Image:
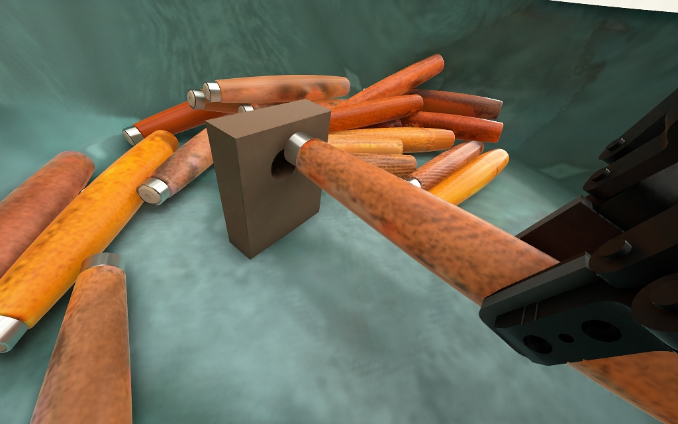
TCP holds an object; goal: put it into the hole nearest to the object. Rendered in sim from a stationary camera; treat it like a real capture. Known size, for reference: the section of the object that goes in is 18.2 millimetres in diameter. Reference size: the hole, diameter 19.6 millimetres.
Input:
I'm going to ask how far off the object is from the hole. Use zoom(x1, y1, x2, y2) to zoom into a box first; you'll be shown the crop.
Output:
zoom(240, 40, 430, 230)
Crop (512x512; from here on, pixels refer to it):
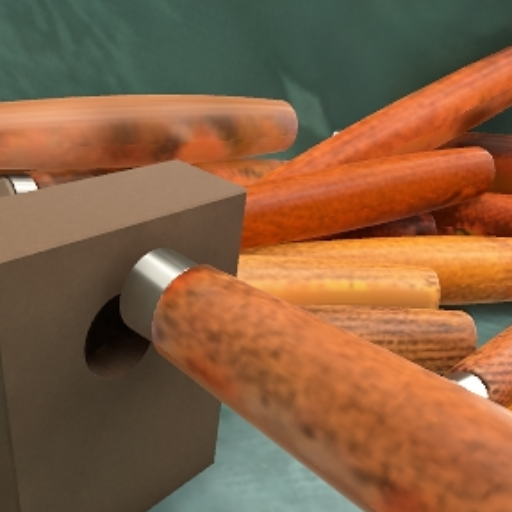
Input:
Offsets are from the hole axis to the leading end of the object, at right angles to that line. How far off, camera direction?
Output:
2.5 mm too close to the camera.
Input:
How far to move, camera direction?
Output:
2.5 mm away from the camera.
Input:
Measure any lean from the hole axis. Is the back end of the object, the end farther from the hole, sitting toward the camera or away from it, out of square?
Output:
Away from it
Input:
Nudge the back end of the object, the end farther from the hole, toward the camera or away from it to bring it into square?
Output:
Toward the camera
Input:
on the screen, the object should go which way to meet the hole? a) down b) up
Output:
a
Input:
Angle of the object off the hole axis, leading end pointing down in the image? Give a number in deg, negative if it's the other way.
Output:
-3
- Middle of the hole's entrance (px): (121, 336)
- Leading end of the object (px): (146, 286)
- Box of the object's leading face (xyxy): [114, 245, 176, 325]
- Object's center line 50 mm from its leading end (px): (350, 412)
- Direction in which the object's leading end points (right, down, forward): [-0.77, -0.53, 0.35]
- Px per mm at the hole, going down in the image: 4.9
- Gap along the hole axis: 1.8 mm
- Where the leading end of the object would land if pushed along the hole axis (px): (140, 282)
